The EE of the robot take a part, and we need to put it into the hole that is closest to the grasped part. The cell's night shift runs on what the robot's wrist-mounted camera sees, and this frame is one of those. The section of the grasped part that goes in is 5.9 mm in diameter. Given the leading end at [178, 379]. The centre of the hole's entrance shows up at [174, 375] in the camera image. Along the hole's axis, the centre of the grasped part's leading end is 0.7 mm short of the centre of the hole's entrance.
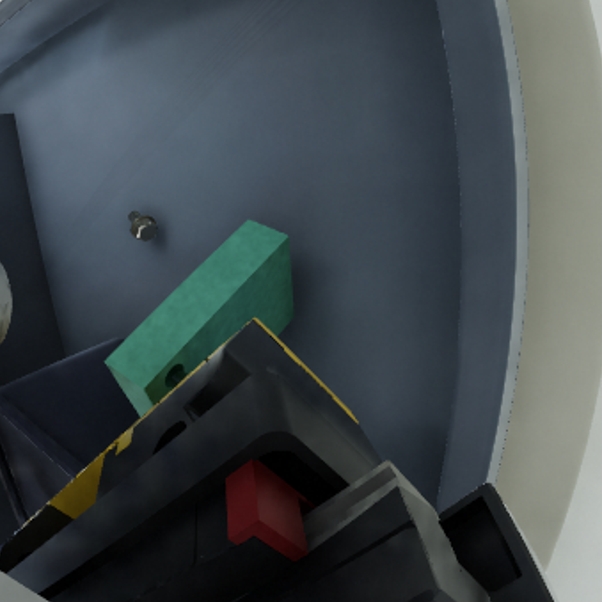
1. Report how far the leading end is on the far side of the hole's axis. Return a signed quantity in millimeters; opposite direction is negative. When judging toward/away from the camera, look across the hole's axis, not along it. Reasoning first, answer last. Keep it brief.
Leading end at [178, 379], hole at [174, 375]
Gap along the axis ≈ 0.7 mm
Pushed straight in, it lands at [176, 378]
Its miss has a component of 3.1 px further from the camera
Scale that way ≈ 1.72 px/mm
Offset = 3.1 / 1.72 = 1.8 mm
=> 1.8

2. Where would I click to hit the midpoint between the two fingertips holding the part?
[202, 393]

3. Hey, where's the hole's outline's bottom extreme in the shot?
[166, 387]

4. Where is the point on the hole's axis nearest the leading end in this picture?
[176, 376]
